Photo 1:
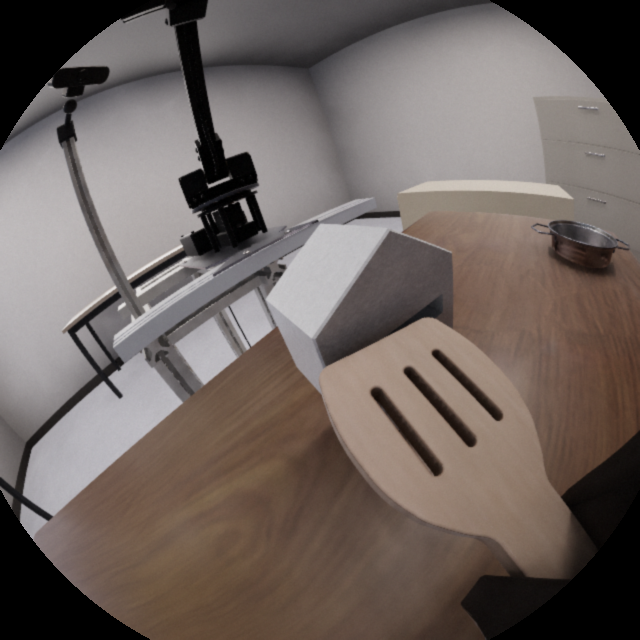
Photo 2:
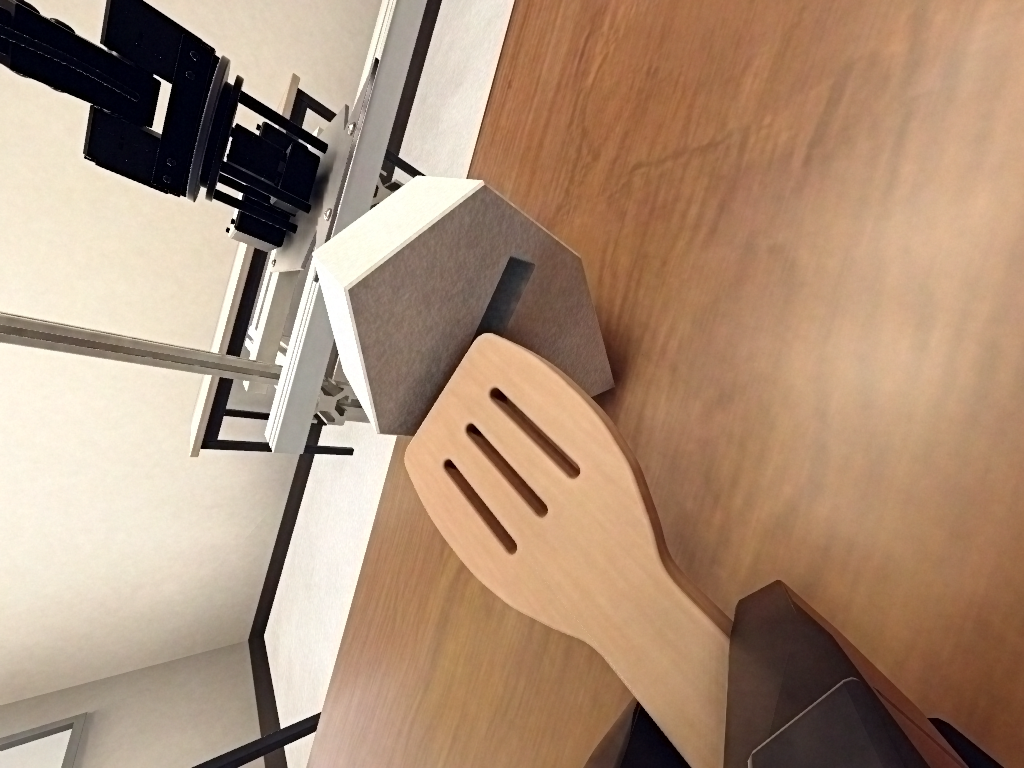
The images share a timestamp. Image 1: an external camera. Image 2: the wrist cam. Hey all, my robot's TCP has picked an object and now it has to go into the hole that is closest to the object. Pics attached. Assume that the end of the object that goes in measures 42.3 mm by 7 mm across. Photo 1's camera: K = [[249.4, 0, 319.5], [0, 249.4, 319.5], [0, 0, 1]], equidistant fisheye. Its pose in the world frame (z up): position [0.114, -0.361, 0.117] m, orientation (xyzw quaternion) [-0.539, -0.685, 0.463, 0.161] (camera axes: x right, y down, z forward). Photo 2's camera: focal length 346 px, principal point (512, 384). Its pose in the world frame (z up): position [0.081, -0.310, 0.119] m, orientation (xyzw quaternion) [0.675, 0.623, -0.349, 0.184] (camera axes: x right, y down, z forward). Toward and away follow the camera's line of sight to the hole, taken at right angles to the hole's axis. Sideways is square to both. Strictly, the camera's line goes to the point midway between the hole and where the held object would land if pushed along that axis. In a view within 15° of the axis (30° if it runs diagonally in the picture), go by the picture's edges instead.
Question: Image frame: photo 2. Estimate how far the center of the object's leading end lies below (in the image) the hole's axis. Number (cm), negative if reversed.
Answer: 1.64
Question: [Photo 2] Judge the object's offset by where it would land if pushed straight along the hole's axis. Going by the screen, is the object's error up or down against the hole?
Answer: The error is down on the screen.
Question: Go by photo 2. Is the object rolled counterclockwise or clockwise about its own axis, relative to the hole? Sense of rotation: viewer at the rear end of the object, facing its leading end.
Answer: Clockwise
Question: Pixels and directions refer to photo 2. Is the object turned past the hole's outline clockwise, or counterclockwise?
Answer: clockwise
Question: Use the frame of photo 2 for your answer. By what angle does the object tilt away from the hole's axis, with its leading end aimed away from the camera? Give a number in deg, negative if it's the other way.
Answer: -14
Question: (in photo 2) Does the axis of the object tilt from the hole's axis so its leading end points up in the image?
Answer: Yes
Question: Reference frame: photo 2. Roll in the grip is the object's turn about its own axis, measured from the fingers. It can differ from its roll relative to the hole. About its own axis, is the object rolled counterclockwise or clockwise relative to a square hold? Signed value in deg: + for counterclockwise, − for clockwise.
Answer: 0
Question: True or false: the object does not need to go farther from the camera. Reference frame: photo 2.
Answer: False
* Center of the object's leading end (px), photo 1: (378, 347)
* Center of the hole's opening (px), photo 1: (405, 332)
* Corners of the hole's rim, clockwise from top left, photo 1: (351, 360), (442, 293), (442, 311), (356, 379)
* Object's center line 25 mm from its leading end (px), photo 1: (439, 416)
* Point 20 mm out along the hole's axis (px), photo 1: (455, 359)
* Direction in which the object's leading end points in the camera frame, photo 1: [-0.43, -0.57, 0.70]
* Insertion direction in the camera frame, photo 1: [-0.50, -0.34, 0.80]
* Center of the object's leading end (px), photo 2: (448, 396)
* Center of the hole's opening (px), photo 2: (486, 340)
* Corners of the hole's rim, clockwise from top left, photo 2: (513, 250), (536, 264), (464, 416), (439, 412)
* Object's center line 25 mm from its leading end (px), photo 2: (516, 471)
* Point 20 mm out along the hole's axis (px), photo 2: (535, 374)
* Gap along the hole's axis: 0.47 cm
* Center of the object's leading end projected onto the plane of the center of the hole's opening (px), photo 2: (440, 387)
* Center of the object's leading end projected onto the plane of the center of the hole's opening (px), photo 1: (367, 340)
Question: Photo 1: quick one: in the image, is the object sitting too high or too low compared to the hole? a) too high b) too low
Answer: b
